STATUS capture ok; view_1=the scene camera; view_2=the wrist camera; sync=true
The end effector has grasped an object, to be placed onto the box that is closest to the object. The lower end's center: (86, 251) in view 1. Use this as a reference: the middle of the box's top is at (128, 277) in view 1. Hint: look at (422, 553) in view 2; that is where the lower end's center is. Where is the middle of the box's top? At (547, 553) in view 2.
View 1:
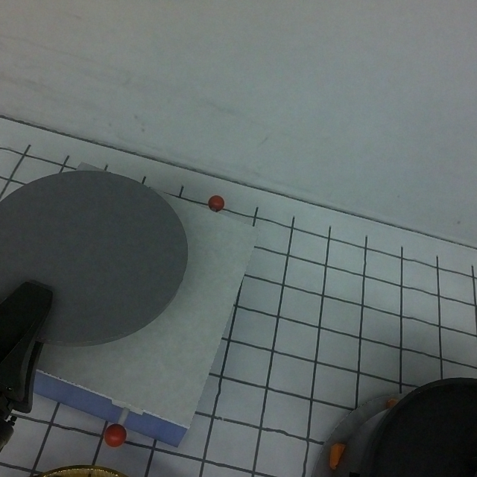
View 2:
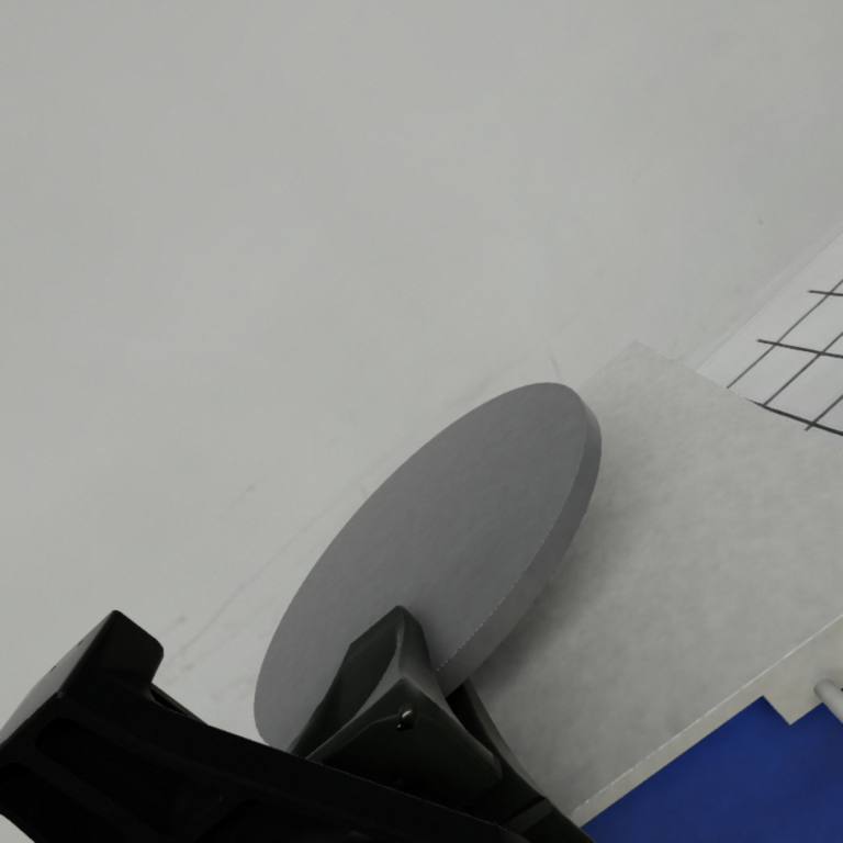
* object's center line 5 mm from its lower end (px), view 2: (412, 544)
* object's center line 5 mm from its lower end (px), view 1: (85, 248)
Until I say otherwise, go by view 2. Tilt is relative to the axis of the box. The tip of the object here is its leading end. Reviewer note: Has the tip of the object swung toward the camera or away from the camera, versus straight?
The tip has swung 4° toward the camera.
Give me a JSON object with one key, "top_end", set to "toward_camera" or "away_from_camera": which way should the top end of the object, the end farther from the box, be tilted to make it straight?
{"top_end": "toward_camera"}
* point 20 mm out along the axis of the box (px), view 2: (514, 518)
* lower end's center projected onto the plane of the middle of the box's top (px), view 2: (492, 618)
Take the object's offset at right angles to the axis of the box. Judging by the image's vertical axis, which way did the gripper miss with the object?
Down
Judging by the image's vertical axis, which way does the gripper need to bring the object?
Up
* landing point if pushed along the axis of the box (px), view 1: (89, 274)
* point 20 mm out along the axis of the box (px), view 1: (128, 266)
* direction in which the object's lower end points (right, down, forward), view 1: [-0.18, 0.57, 0.80]
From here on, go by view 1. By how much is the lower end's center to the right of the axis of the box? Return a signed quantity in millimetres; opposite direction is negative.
-31
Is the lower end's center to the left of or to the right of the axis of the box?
left
